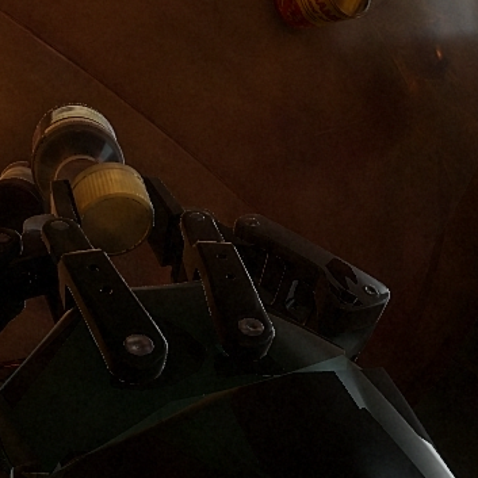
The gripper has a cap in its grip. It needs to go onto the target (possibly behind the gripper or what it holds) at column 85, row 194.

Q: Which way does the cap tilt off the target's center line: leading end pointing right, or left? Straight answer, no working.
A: Left
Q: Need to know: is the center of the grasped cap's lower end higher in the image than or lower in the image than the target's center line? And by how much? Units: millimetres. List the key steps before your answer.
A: Leading end at x=106, y=196, target at x=85, y=194
Gap along the axis ≈ 13.1 mm
Pushed straight on, it lands at x=103, y=189
Its miss has a component of 5.5 px up in the image
Scale that way ≈ 2.18 px/mm
Offset = 5.5 / 2.18 = 2.5 mm
So: Higher, 2.5 mm
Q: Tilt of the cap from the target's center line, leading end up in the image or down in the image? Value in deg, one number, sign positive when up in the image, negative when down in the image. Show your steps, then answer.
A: Leading end at x=106, y=196
20 mm back along its center line: x=114, y=228
If it were straight, that would be at x=112, y=210
The difference has a component of 18.9 px down in the image
At about 2.57 px/mm, that's 18.9 / 2.57 = 7.4 mm
Its back end leans asin(7.4 / 20) = 22° that way, so its leading end points up in the image
So: 22
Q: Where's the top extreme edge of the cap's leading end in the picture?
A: x=110, y=161
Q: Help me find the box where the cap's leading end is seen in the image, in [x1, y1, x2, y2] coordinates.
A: [67, 161, 144, 227]
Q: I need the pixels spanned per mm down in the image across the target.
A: 2.2
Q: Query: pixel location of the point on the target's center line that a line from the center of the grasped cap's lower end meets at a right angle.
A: x=87, y=202
